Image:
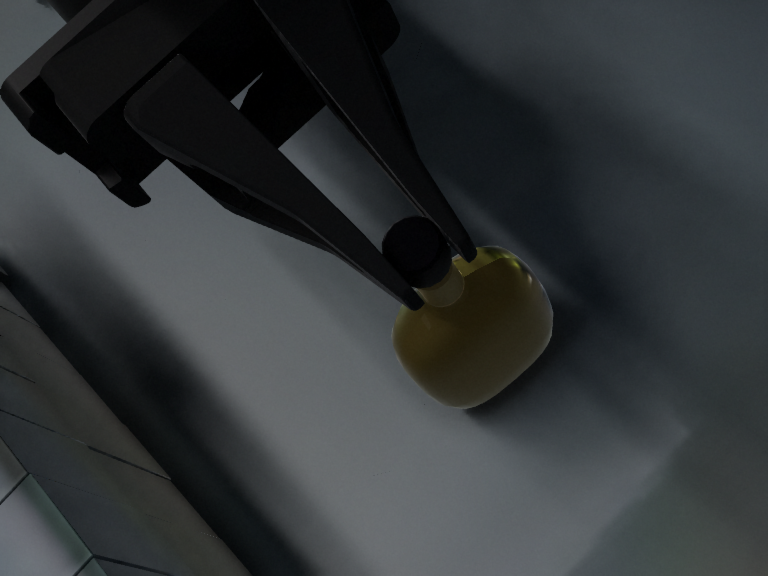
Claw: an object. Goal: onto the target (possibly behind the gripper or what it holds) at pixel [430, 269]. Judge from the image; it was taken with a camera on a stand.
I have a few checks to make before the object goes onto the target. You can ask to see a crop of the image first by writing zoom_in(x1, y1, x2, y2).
zoom_in(380, 230, 480, 330)
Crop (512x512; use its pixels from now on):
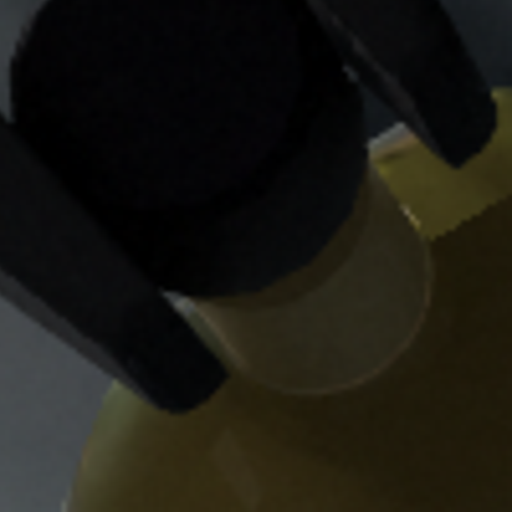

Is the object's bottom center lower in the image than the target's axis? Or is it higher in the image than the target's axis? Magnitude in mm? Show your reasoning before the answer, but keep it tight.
Bottom at (217, 151), target at (259, 203)
Gap along the axis ≈ 6.9 mm
Pushed straight on, it lands at (256, 204)
Its miss has a component of 0.6 px down in the image
Scale that way ≈ 18.49 px/mm
Offset = 0.6 / 18.49 = 0.0 mm
Answer: 0.0 mm

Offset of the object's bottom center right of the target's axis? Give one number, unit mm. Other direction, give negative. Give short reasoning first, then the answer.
Bottom at (217, 151), target at (259, 203)
Gap along the axis ≈ 6.9 mm
Pushed straight on, it lands at (256, 204)
Its miss has a component of 3.2 px left
Scale that way ≈ 19.48 px/mm
Offset = 3.2 / 19.48 = 0.2 mm
Answer: -0.2

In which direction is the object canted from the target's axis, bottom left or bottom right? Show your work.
Bottom at (217, 151)
10 mm back along its center line: (177, 95)
If it were straight, that would be at (156, 70)
The difference has a component of 19.9 px right
At about 20.52 px/mm, that's 19.9 / 20.52 = 1.0 mm
Its back end leans asin(1.0 / 10) = 6° that way, so its bottom points left
Answer: left

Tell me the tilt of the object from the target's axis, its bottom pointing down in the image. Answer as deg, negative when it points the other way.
-8

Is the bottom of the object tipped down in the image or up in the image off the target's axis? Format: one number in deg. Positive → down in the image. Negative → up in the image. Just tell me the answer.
-8
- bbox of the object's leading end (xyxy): [65, 1, 370, 302]
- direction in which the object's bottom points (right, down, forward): [0.22, 0.24, 0.95]
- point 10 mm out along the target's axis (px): (202, 126)
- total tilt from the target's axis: 10°
